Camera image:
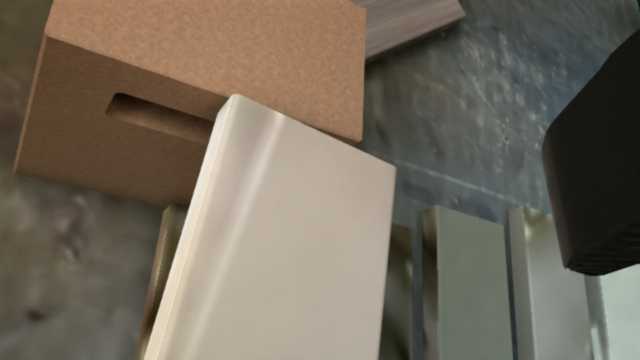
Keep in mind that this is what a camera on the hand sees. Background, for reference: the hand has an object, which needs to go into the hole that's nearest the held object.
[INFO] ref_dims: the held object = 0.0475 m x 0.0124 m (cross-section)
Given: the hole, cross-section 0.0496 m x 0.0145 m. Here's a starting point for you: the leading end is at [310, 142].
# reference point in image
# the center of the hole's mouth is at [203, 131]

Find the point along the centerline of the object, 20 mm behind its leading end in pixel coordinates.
[296, 212]
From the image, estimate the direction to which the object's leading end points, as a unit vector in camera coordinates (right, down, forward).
[0.15, -0.86, 0.49]
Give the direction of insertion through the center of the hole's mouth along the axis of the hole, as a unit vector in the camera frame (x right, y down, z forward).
[0.06, -0.92, 0.39]
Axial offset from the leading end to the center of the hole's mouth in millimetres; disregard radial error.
5.3 mm
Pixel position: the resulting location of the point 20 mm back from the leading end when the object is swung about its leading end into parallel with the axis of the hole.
[304, 216]
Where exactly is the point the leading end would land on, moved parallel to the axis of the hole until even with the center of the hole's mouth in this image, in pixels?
[311, 123]
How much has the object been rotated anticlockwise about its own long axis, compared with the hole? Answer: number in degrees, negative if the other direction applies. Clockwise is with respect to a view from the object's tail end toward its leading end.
2
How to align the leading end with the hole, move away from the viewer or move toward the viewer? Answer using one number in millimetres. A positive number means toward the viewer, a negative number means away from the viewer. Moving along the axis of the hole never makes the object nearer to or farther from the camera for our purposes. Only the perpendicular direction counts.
-12.2
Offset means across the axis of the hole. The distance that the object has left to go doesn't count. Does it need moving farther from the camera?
Yes.
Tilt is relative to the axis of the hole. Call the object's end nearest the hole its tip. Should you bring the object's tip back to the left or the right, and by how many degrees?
The left, 6°
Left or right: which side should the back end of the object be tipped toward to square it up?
Right
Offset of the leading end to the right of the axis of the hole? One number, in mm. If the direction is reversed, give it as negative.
28.0
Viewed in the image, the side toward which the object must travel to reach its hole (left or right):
Left
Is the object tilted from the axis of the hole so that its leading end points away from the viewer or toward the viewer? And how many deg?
6 degrees away
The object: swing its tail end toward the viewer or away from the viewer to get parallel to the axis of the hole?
away
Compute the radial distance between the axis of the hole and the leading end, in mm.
30.5
